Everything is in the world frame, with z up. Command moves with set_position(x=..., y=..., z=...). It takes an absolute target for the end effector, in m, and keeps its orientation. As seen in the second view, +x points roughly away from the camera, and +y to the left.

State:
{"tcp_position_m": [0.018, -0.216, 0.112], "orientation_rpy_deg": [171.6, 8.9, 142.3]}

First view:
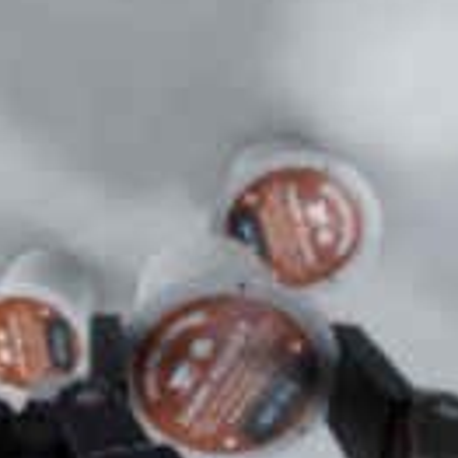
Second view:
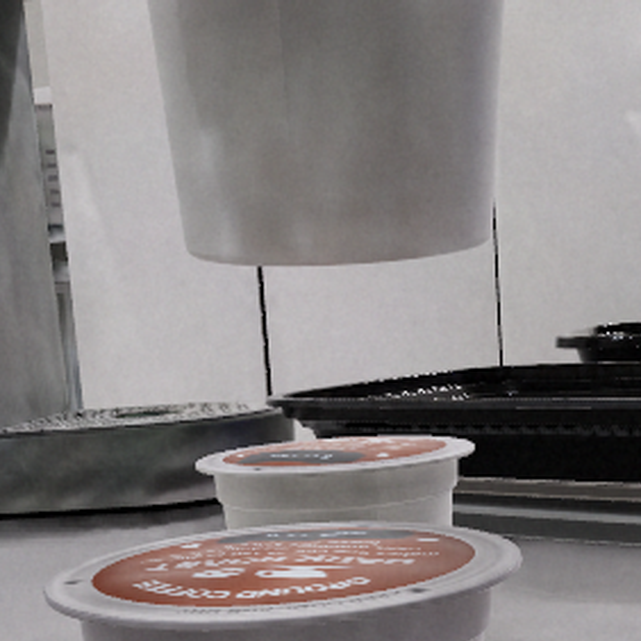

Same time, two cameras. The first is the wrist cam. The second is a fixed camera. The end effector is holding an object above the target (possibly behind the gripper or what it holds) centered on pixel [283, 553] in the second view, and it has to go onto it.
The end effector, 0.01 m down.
set_position(x=0.018, y=-0.216, z=0.102)
